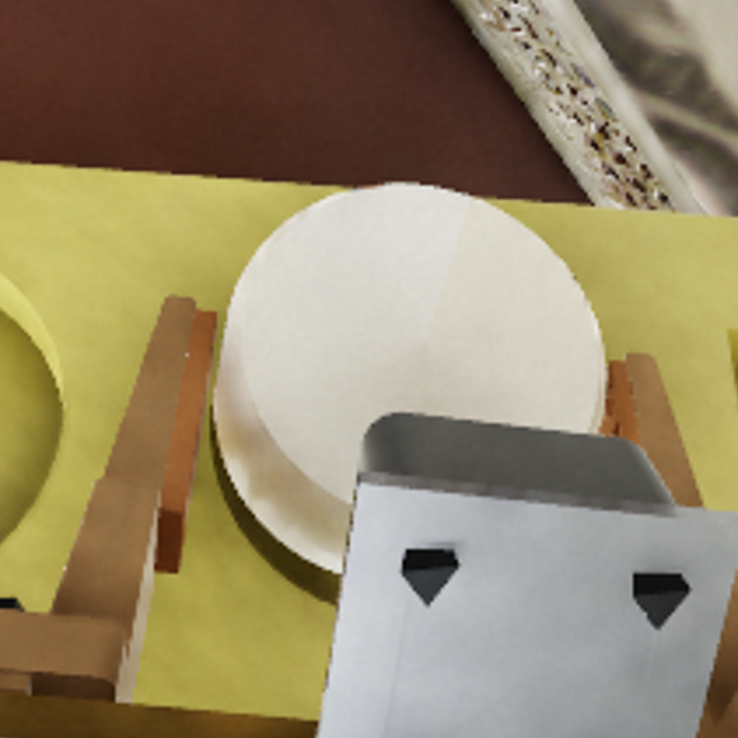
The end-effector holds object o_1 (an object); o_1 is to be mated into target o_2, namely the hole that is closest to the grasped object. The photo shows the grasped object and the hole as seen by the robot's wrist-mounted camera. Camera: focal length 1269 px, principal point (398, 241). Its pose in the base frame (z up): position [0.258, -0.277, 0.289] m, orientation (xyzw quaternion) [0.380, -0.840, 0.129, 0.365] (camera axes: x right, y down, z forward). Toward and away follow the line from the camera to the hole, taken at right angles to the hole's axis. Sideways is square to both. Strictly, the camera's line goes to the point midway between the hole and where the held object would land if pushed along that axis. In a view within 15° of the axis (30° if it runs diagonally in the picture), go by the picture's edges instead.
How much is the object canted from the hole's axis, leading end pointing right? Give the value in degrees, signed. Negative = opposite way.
1

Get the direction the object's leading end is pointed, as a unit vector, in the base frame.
[-0.70, -0.02, -0.72]

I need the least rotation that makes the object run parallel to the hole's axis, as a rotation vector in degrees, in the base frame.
[1, -1, -1]

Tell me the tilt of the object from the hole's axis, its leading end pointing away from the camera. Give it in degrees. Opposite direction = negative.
1
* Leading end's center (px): (391, 405)
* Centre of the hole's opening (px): (397, 429)
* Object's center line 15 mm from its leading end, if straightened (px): (414, 367)
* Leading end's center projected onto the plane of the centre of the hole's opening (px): (380, 425)
